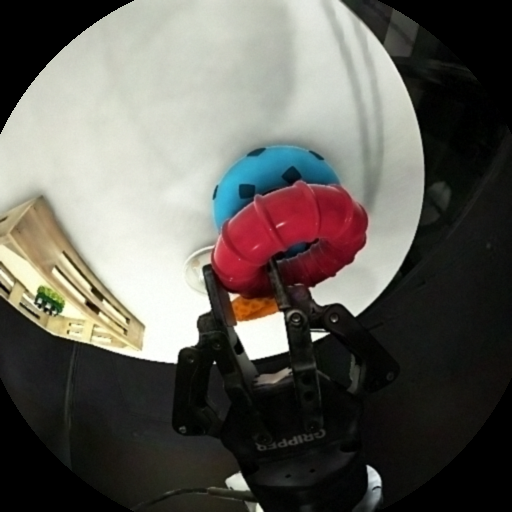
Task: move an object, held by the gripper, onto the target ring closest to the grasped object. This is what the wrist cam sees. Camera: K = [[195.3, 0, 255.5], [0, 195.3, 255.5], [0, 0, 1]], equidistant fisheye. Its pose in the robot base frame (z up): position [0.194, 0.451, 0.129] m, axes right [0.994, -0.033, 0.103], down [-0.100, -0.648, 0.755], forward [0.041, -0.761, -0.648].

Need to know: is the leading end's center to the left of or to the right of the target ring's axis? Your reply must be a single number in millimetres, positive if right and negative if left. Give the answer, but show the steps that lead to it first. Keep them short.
Leading end at (286, 234), target ring at (284, 223)
Gap along the axis ≈ 11.2 mm
Pushed straight on, it lands at (282, 223)
Its miss has a component of 1.9 px left
Scale that way ≈ 1.47 px/mm
Offset = 1.9 / 1.47 = 1.3 mm
Answer: -1.3
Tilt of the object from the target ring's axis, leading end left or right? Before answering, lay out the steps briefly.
Leading end at (286, 234)
20 mm back along its center line: (297, 261)
If it were straight, that would be at (293, 258)
The difference has a component of 3.0 px right
At about 1.73 px/mm, that's 3.0 / 1.73 = 1.7 mm
Its tail end leans asin(1.7 / 20) = 5° that way, so its leading end points left
Answer: Left
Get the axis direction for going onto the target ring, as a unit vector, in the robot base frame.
[0.00, 0.00, -1.00]
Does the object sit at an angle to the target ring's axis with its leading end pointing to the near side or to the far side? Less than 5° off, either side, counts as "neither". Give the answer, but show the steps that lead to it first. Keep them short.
If it were straight, the object would be seen about 45° from end-on
It's seen about 56° from end-on
Its tail end leans 56 - 45 = 11° to the far side, so its leading end points to the near side
Answer: Near side
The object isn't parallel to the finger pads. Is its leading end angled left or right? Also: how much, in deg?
1° right
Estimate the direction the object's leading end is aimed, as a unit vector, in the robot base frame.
[-0.14, 0.15, -0.98]
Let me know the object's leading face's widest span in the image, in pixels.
130
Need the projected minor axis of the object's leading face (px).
77
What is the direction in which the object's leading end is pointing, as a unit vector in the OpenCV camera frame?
[-0.24, -0.82, 0.51]
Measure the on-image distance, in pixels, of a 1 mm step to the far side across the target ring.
1.1
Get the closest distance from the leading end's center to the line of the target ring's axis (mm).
1.5
